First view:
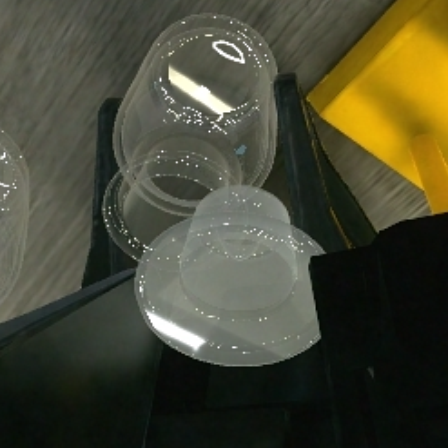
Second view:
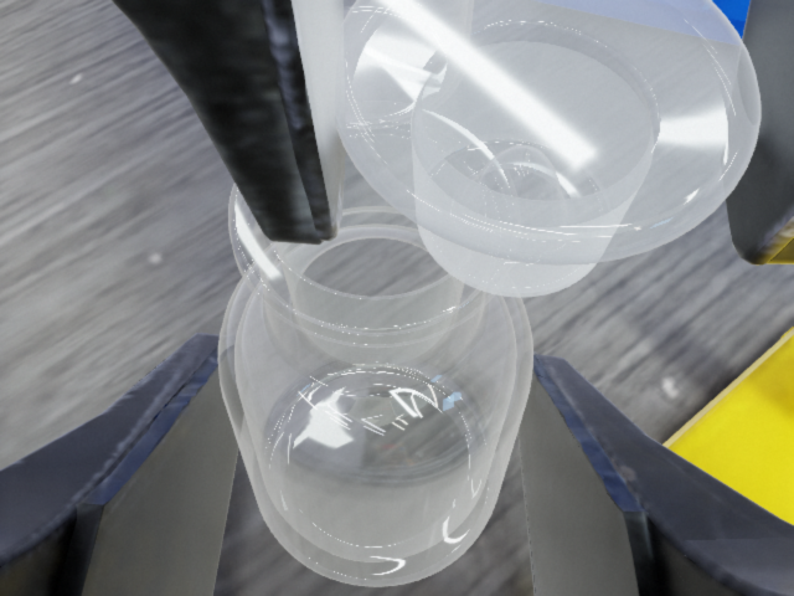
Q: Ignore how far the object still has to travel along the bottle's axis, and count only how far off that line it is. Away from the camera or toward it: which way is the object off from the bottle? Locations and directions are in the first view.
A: toward
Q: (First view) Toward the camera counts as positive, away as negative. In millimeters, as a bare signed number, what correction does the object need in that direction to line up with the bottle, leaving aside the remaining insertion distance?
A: -3.8
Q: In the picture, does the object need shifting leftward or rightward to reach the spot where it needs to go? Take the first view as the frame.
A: It needs shifting leftward.
